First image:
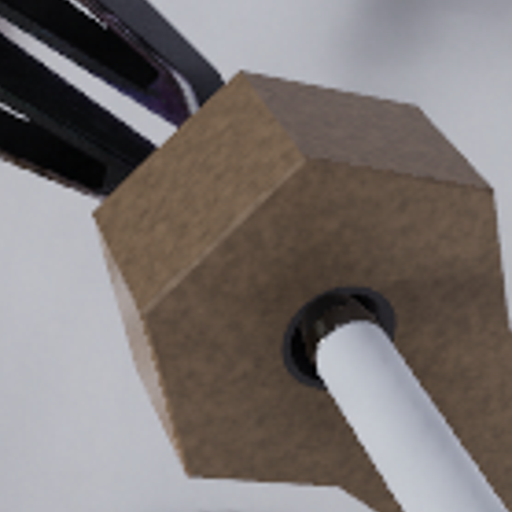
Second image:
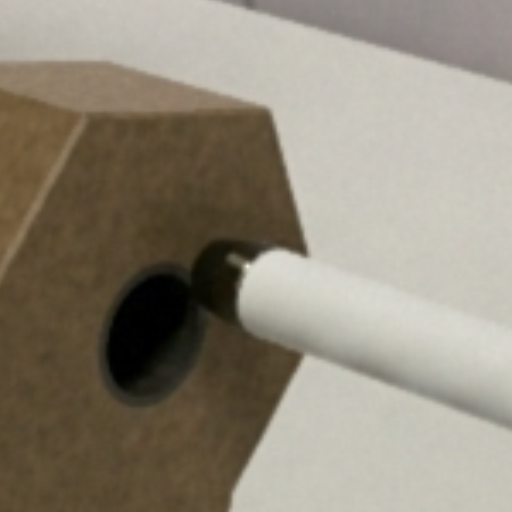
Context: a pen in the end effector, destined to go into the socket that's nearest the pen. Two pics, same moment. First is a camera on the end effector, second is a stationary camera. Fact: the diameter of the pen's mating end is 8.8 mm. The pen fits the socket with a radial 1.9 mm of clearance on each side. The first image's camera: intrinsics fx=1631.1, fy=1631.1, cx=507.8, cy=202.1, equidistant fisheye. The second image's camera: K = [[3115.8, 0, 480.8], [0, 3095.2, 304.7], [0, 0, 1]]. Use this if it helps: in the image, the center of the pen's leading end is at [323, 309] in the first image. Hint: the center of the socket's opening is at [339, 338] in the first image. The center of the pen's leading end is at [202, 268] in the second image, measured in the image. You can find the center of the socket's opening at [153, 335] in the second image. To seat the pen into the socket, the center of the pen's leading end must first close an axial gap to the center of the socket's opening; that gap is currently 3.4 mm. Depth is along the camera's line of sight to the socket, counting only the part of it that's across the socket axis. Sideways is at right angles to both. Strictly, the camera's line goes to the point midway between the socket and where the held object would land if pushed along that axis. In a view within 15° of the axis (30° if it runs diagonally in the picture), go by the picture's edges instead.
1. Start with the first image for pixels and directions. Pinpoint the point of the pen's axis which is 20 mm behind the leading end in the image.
[389, 411]

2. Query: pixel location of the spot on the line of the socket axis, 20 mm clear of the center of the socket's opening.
[404, 434]

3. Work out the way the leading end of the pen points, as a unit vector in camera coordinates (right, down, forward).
[-0.43, -0.49, 0.75]

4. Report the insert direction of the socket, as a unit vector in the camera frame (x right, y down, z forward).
[-0.44, -0.47, 0.77]

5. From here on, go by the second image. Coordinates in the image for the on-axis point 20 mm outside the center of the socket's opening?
[304, 389]

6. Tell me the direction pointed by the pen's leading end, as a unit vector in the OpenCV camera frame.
[-0.76, -0.27, 0.60]

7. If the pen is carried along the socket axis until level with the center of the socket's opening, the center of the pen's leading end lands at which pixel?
[177, 260]

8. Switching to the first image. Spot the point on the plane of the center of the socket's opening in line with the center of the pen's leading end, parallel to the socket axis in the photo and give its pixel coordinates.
[313, 294]
